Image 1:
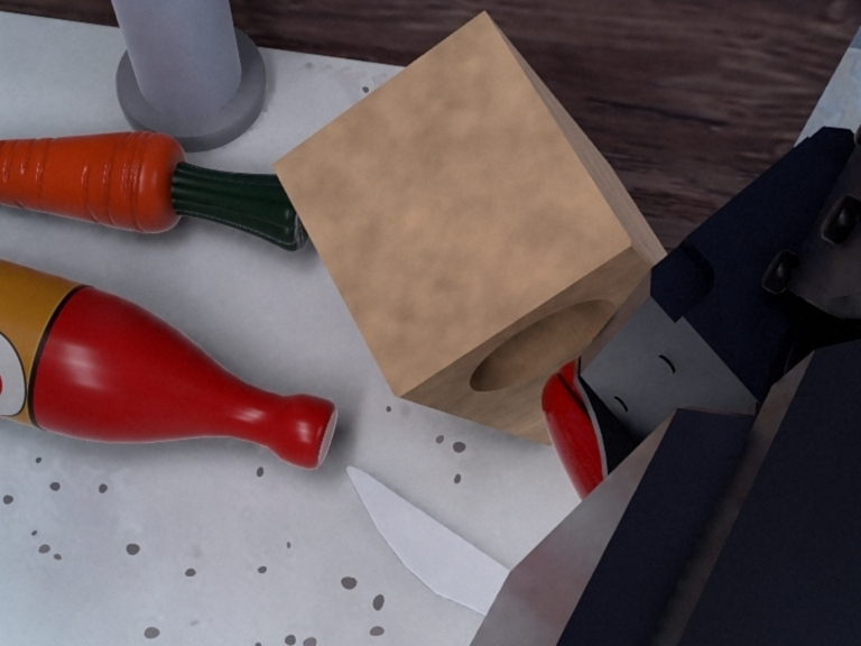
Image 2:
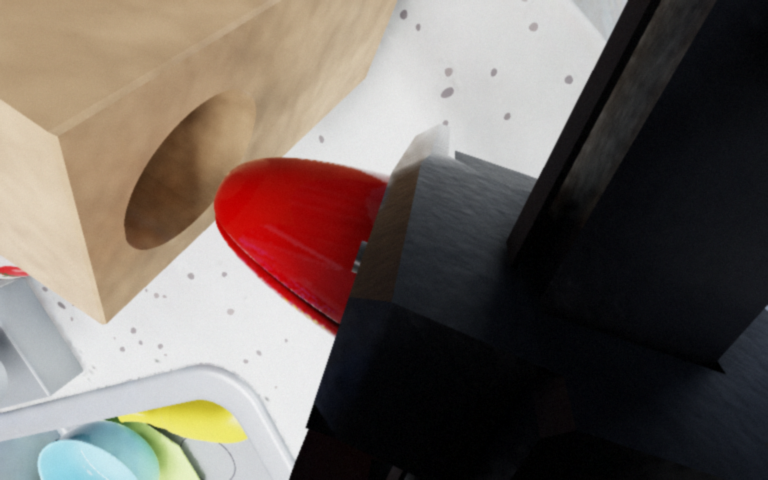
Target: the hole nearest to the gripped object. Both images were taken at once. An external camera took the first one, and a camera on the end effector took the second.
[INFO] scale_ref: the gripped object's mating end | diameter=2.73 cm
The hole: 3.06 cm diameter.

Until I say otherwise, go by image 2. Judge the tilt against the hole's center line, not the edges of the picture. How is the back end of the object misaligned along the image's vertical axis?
Tilted up
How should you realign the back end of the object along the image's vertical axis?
Tilt it down
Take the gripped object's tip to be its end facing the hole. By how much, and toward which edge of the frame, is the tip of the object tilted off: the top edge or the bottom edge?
9.0° toward the bottom edge
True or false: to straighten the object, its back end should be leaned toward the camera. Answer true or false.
false
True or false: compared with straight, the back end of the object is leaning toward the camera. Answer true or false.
true
